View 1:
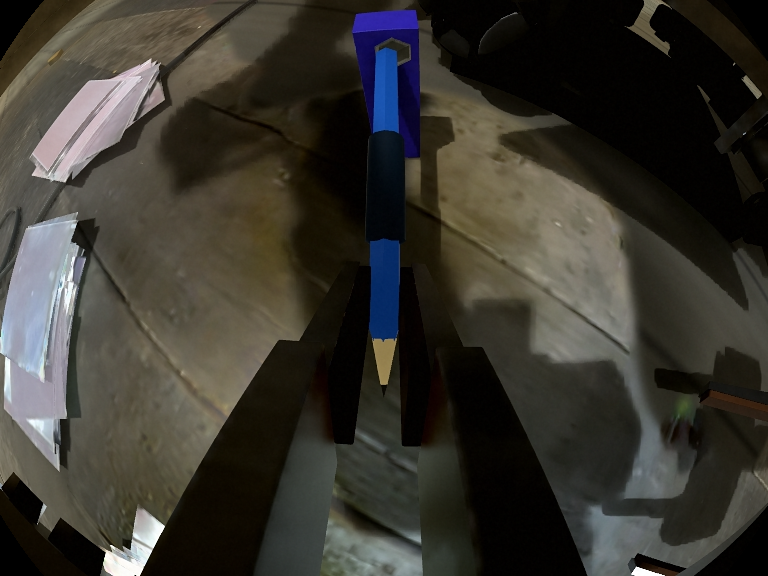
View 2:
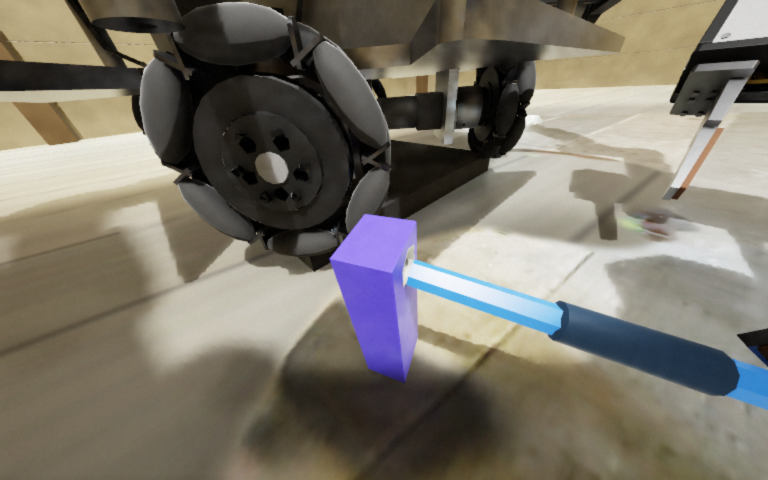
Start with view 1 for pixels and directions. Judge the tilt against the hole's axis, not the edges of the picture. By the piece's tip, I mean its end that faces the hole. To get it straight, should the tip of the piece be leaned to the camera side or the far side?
Lean it 9° to the far side.

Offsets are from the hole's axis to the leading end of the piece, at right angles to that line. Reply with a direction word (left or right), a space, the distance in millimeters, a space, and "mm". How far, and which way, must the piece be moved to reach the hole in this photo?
right 2 mm
